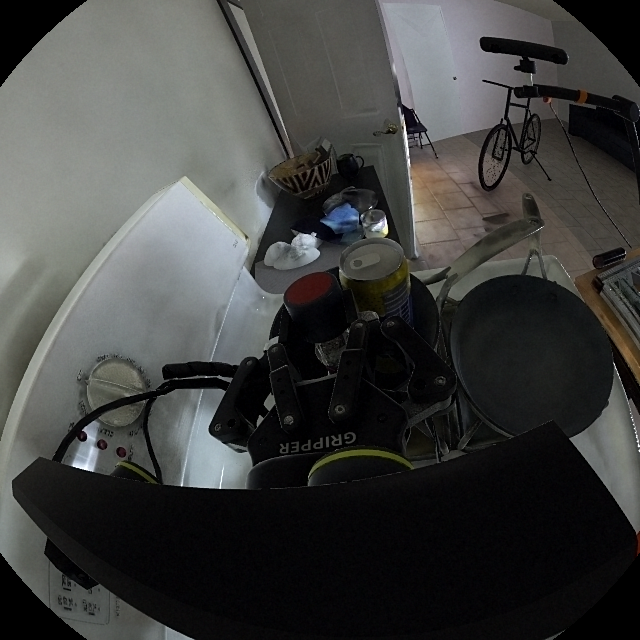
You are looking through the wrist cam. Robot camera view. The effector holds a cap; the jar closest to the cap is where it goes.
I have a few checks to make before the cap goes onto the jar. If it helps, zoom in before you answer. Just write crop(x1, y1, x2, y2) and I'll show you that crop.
crop(270, 270, 380, 380)
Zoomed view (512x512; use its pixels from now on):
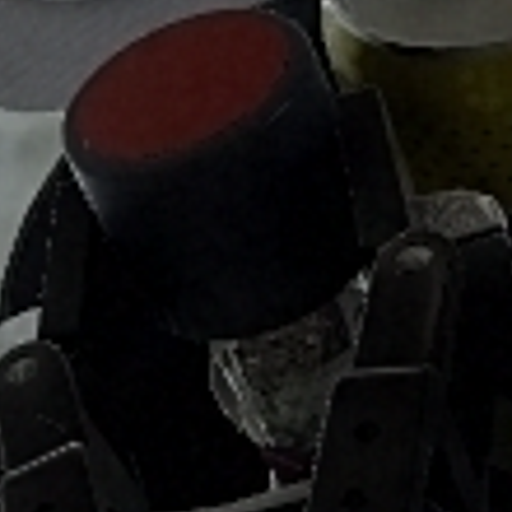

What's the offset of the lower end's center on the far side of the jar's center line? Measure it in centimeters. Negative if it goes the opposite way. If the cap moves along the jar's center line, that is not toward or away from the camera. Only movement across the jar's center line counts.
-0.28

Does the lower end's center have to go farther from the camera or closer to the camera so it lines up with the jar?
Farther

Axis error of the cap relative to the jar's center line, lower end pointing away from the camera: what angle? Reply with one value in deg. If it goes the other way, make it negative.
-10
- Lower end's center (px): (256, 242)
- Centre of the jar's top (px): (293, 309)
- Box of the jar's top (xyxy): [206, 237, 382, 387]
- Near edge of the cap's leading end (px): (295, 324)
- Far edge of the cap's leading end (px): (223, 172)
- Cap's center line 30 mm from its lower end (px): (189, 101)
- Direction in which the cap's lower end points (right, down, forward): [0.35, 0.71, 0.61]
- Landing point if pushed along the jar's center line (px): (294, 322)
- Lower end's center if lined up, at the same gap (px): (255, 228)
